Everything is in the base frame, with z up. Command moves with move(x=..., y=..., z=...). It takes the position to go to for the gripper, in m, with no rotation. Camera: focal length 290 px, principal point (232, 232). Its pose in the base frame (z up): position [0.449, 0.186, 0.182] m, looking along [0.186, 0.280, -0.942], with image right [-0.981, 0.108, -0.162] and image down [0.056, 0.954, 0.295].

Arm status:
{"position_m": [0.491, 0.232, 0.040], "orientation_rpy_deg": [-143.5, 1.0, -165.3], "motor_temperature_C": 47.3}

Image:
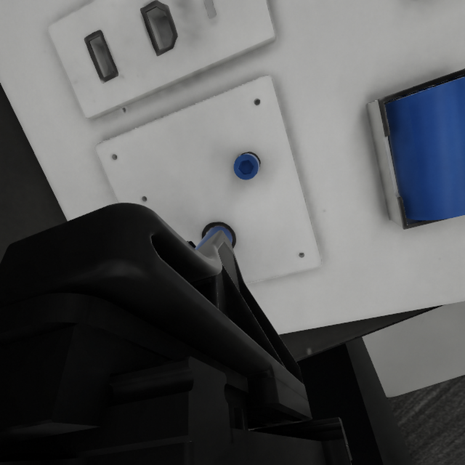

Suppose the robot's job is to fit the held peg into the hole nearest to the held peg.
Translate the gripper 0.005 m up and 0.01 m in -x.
move(x=0.481, y=0.232, z=0.045)

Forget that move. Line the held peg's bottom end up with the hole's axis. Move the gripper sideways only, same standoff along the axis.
move(x=0.492, y=0.233, z=0.040)
